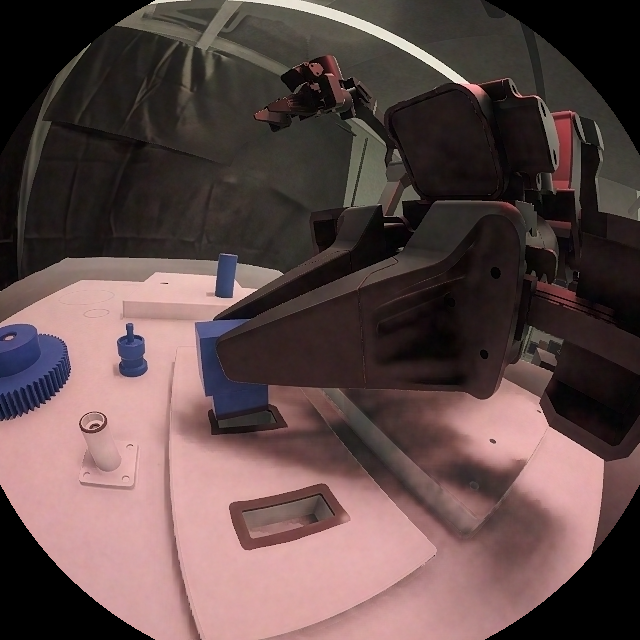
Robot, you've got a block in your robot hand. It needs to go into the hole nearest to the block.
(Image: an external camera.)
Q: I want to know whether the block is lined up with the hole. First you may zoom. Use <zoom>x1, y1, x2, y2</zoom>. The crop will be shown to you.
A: <zoom>160, 280, 310, 430</zoom>
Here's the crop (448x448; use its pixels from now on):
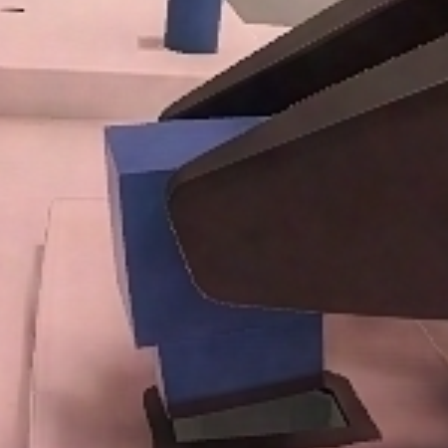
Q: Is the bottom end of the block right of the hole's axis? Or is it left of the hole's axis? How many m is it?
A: 0.0020 m left
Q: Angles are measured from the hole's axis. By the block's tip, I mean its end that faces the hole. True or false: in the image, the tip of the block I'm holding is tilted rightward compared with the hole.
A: True
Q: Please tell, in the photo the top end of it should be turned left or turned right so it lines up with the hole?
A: right
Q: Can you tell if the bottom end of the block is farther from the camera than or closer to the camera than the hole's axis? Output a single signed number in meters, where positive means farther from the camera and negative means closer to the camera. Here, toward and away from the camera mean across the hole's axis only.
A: -0.0004
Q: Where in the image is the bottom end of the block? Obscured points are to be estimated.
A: (237, 382)
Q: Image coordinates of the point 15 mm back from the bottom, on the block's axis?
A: (228, 256)
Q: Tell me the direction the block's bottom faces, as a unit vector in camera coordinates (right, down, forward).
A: [-0.09, 0.95, 0.29]
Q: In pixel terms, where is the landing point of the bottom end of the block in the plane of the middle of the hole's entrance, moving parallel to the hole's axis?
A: (236, 405)
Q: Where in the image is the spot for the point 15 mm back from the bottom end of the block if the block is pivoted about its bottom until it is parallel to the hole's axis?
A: (242, 256)
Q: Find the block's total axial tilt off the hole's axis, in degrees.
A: 5
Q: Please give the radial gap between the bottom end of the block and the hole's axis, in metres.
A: 0.0020
